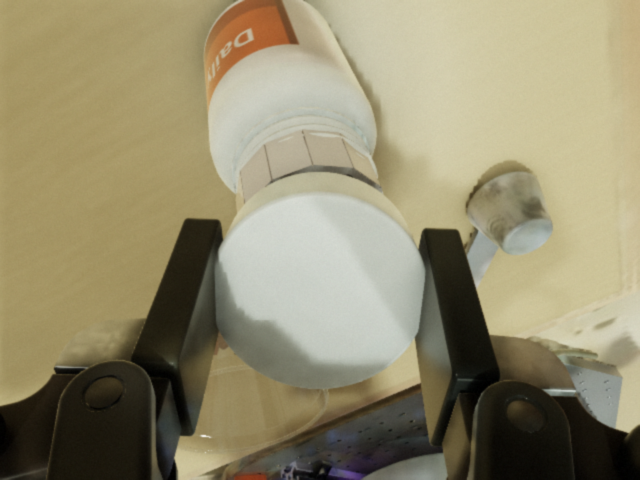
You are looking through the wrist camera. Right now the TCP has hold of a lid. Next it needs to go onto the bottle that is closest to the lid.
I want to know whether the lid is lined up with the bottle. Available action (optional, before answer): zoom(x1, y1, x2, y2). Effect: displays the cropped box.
zoom(150, 120, 490, 460)
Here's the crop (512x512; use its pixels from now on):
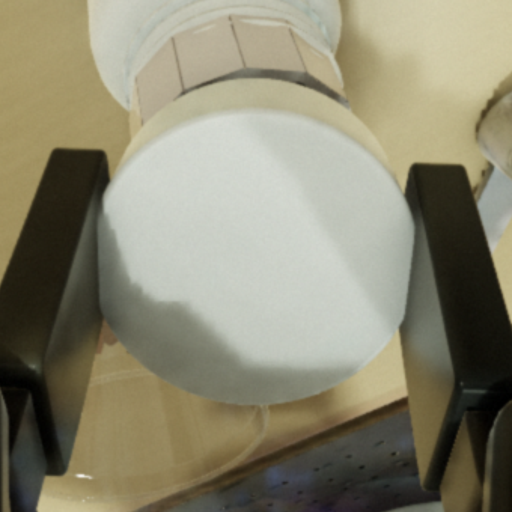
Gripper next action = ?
Swing the lid's tail end 6° right and 27° farther from the camera, pivoting on its leading end. Move the lid 1.7 mm right and 2.1 mm farther from the camera. Then guide it straight on.
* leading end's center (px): (254, 219)
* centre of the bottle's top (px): (249, 159)
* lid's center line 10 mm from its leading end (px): (254, 247)
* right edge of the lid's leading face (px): (397, 187)
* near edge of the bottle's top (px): (226, 72)
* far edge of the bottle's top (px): (267, 229)
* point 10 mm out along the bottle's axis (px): (261, 202)
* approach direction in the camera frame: [-0.19, -0.70, 0.69]
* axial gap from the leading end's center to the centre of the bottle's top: 15.0 mm
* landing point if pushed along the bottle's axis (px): (237, 153)
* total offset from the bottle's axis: 2.7 mm
